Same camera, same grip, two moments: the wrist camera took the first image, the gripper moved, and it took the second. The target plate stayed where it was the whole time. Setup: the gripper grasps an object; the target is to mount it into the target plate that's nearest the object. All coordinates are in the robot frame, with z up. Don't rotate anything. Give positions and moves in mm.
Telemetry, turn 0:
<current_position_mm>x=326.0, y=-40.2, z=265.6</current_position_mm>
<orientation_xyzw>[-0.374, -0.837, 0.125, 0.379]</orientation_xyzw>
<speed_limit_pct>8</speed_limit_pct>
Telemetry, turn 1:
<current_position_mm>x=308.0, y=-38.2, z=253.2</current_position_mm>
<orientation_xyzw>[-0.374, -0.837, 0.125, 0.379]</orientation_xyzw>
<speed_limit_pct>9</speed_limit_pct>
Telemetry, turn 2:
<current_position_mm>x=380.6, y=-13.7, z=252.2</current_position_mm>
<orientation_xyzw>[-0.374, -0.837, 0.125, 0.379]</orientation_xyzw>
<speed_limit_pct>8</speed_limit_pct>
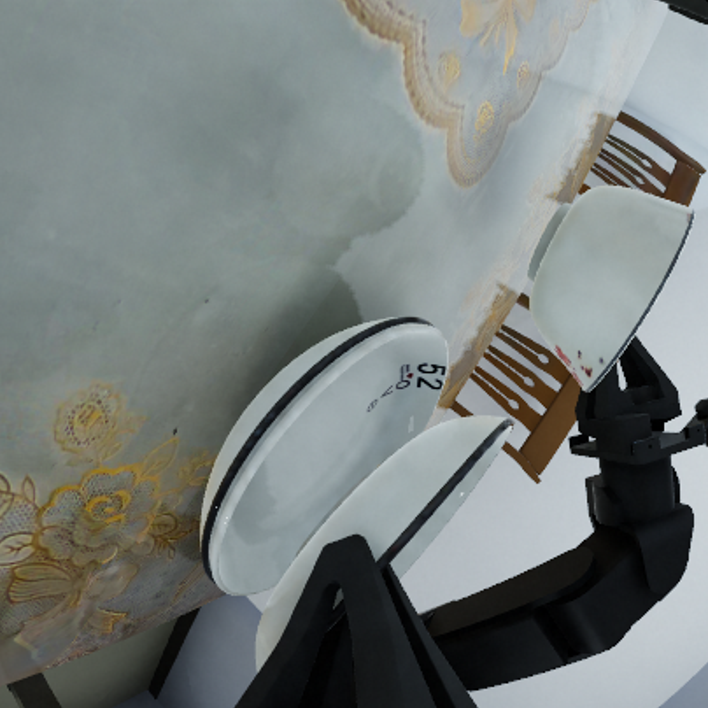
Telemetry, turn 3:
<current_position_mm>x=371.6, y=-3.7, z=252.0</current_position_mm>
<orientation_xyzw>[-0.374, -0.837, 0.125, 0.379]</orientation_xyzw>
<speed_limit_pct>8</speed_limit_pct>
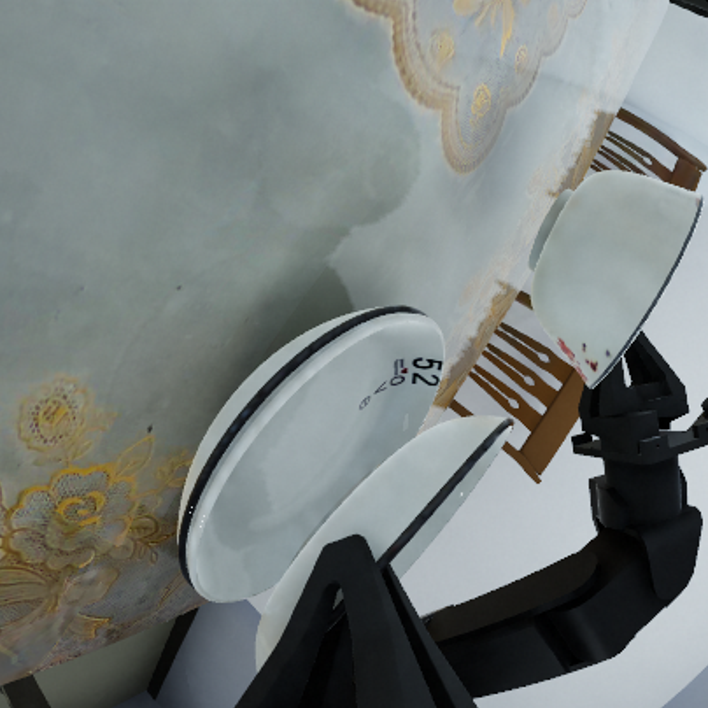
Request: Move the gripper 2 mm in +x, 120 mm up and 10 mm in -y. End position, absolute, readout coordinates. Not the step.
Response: x=373.6, y=-13.7, z=372.0
